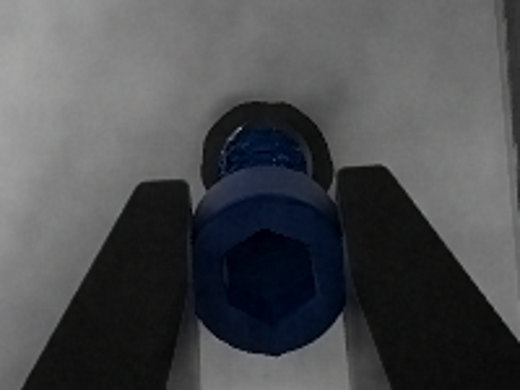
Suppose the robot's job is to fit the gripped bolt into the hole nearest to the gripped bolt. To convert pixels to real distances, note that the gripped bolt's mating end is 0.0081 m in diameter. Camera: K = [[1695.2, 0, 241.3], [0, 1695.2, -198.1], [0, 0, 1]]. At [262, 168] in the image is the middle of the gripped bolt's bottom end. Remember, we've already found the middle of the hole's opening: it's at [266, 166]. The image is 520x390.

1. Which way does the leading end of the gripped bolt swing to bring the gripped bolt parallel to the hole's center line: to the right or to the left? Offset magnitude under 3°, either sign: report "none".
Right
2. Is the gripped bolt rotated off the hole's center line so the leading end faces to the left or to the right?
Left
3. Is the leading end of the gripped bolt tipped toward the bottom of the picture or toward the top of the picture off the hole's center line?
Up
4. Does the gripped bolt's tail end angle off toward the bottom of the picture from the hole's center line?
Yes
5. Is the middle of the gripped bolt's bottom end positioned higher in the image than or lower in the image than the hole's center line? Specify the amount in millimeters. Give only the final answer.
0.1 mm lower
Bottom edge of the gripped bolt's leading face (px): [262, 212]
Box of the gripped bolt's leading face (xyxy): [217, 124, 306, 212]
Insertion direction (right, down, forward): [0.07, 0.16, 0.98]
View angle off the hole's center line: 4°
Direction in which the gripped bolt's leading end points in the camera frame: [0.00, -0.08, 1.00]
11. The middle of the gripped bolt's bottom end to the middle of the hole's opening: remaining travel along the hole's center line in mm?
Hard to tell when looking along the axis: probably 0 to 13 mm. A side view would settle it.
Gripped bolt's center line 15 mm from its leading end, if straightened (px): [251, 177]
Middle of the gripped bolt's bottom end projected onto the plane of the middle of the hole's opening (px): [264, 166]
